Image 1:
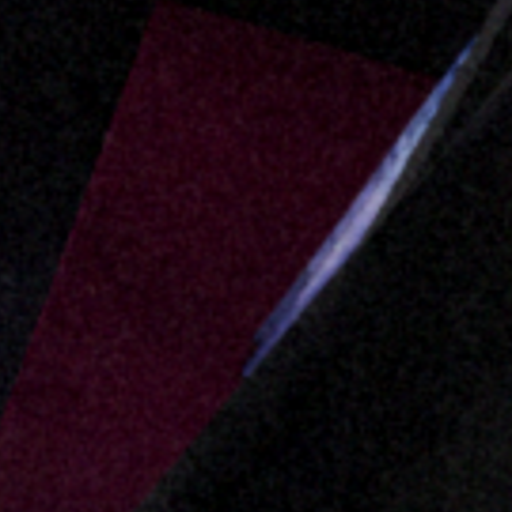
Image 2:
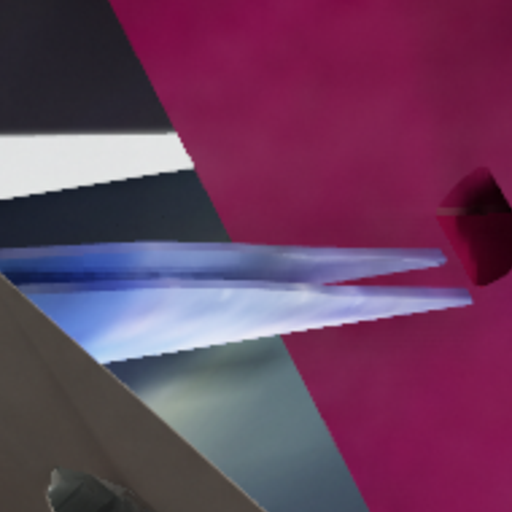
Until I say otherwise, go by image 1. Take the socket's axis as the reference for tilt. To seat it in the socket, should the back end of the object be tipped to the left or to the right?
left
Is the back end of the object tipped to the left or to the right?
right
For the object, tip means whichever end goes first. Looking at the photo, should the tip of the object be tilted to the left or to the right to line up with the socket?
To the right.
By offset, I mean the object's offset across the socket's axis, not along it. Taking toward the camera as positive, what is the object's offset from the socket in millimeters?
2.3 mm
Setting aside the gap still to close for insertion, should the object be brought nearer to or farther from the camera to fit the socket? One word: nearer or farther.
farther
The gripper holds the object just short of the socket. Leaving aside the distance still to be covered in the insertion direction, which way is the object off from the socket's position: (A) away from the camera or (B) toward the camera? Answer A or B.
B
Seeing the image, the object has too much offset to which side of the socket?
The left
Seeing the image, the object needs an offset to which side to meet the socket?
The right
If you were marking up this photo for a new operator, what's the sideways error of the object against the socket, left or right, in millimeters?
Left, 2.5 mm
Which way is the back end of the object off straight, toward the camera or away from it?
Toward the camera, by 9°.
